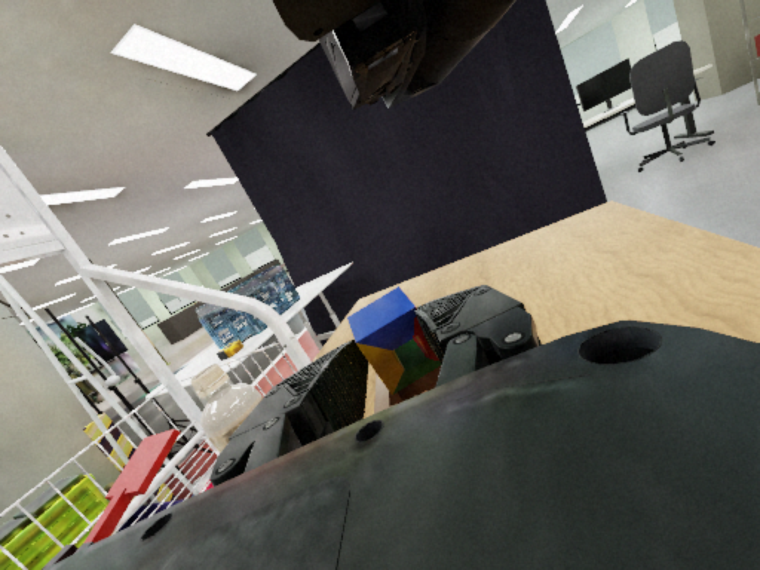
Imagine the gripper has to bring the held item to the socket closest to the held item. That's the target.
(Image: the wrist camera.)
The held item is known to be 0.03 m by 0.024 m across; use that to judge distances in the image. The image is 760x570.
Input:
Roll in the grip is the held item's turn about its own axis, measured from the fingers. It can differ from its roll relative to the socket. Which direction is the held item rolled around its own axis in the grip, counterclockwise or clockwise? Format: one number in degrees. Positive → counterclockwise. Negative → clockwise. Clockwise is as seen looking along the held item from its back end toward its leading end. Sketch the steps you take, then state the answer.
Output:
Across its leading end, its midline runs from (385, 379) to (435, 349)
Square in the fingers, that would run from (384, 376) to (437, 351)
So it's rolled about 9° counterclockwise
Answer: +9

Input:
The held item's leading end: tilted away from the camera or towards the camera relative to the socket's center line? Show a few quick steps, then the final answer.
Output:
If it were straight, the held item would be seen about 62° from end-on
It's seen about 49° from end-on
Its back end leans 62 - 49 = 13° towards the camera, so its leading end points away from the camera
Answer: Away

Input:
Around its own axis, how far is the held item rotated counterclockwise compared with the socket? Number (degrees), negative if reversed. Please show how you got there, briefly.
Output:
Across its leading end, its midline runs from (385, 379) to (435, 349)
Matched to the socket, that would run from (384, 376) to (437, 352)
So it's rolled about 11° counterclockwise
Answer: +11

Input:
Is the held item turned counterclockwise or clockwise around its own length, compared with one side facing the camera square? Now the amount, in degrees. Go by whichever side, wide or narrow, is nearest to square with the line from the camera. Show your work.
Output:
Across its leading end, its midline runs from (385, 379) to (435, 349)
Square to the camera, that would run from (385, 380) to (435, 349)
So it's rolled about 1° clockwise
Answer: Clockwise, 1°

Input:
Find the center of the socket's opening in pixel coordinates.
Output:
(417, 377)

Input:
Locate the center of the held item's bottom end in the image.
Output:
(410, 364)

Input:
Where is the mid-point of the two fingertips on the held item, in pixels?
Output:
(391, 332)

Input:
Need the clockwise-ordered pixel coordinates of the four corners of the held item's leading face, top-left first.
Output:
(379, 365), (426, 337), (445, 362), (392, 395)

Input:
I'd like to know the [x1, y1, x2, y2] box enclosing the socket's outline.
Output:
[388, 352, 452, 406]

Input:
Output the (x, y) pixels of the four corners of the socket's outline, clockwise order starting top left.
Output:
(388, 376), (442, 352), (452, 379), (389, 406)

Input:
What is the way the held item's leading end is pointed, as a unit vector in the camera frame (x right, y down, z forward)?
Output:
[0.45, 0.78, 0.44]

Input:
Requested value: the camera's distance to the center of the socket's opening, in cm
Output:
16.5 cm

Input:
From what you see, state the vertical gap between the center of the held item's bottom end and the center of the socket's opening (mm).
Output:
5.8 mm

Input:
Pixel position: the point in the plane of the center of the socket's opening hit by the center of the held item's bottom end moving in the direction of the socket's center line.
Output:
(415, 373)

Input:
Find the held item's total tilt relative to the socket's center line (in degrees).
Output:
13°
